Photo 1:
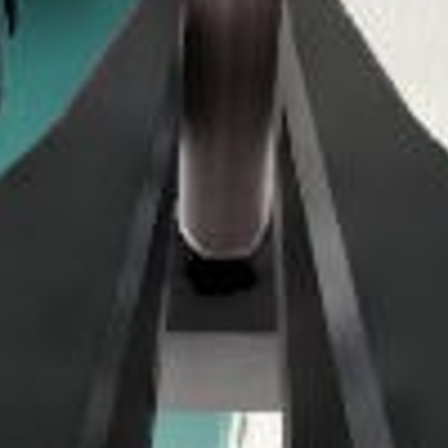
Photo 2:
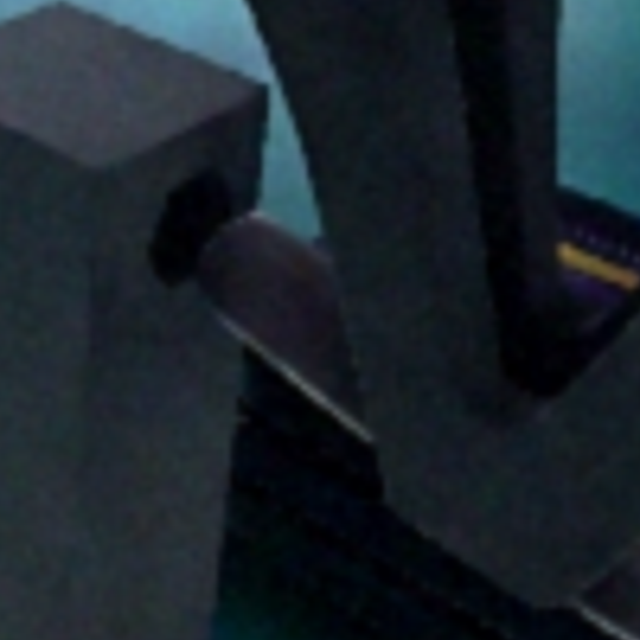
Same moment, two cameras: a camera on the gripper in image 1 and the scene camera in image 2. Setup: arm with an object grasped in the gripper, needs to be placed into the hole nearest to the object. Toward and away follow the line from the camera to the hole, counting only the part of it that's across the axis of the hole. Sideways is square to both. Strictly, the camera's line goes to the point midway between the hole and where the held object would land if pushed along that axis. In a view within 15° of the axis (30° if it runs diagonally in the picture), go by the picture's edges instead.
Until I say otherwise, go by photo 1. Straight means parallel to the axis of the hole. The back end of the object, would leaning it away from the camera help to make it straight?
No

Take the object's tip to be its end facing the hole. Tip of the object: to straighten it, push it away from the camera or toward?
Away
